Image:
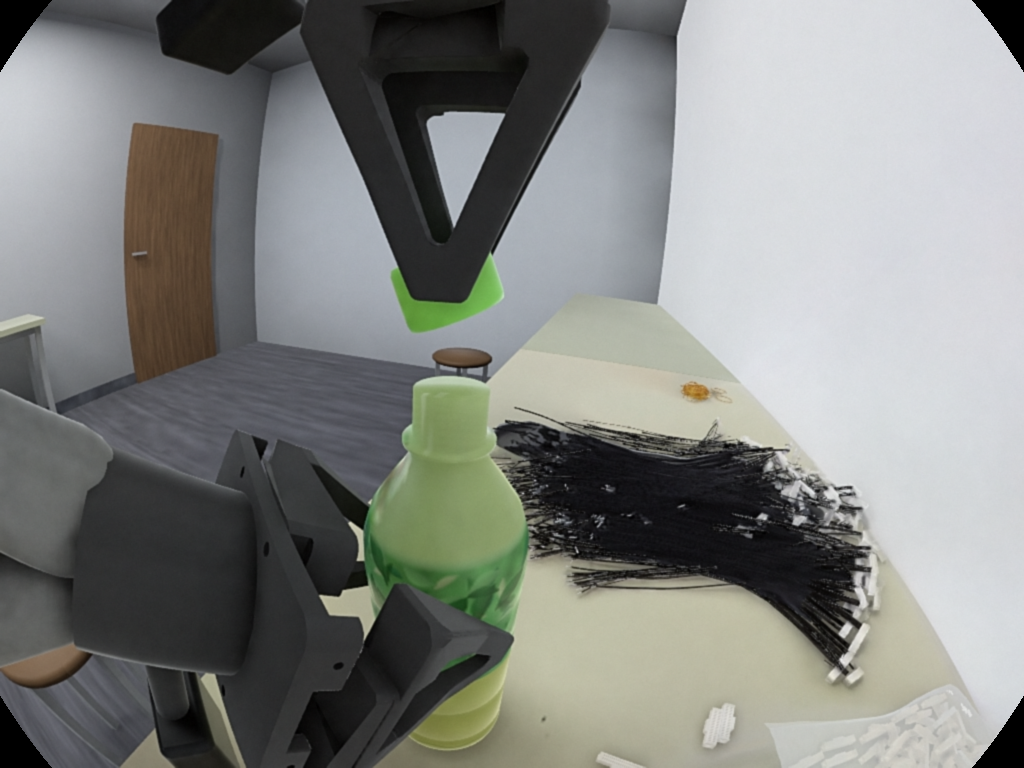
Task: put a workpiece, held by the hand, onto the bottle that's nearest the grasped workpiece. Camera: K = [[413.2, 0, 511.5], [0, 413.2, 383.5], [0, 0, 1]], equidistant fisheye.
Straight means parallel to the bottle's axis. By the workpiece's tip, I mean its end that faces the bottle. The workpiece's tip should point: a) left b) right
a
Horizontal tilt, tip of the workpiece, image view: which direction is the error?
Right
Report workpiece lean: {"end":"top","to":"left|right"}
{"end":"top","to":"left"}
